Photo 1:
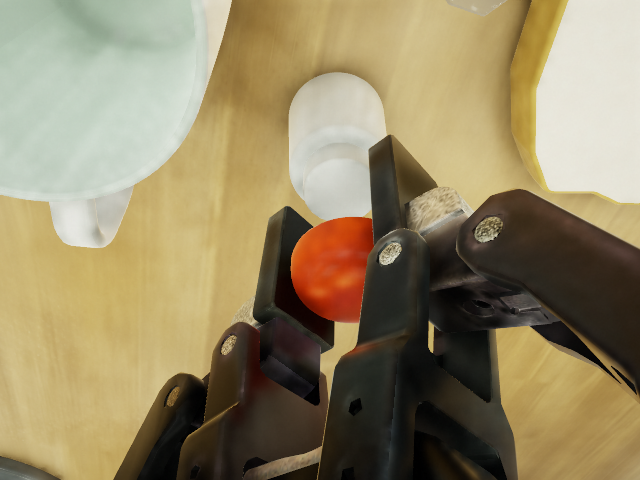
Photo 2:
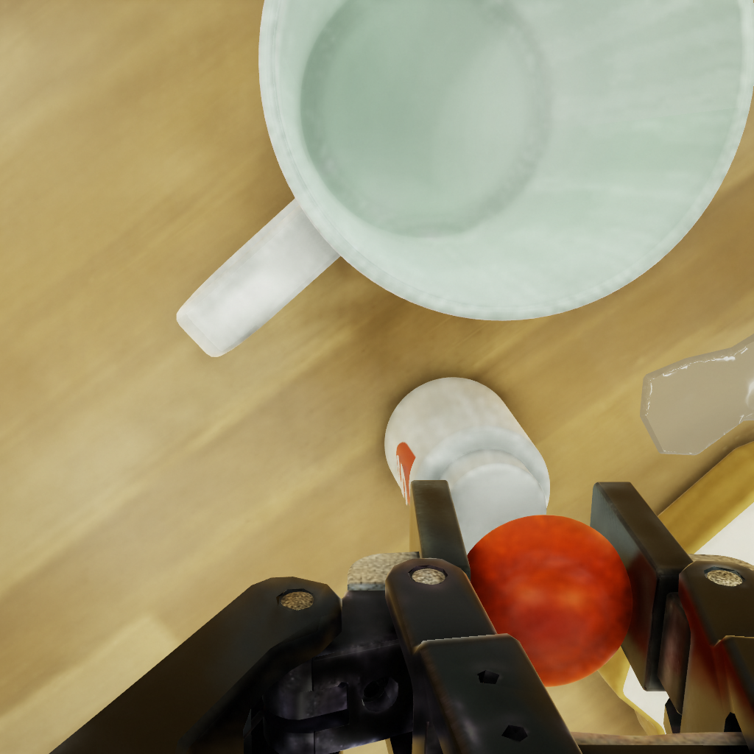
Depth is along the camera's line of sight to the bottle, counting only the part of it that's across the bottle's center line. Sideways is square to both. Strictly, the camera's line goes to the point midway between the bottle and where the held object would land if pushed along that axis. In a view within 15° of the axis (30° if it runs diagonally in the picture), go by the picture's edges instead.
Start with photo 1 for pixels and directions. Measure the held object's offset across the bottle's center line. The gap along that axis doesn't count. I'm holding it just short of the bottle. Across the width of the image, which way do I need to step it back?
To the left.

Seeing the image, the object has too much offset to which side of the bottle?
The right

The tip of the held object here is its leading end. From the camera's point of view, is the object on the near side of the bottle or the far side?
The far side.

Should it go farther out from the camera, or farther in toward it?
Farther in toward the camera, 1 mm.

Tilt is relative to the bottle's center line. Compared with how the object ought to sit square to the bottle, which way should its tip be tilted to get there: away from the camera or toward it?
Away from the camera

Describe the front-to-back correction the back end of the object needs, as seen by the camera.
Leaning toward the camera

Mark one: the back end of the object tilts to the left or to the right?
left

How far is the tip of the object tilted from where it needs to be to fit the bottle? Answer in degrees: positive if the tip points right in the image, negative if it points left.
+2°
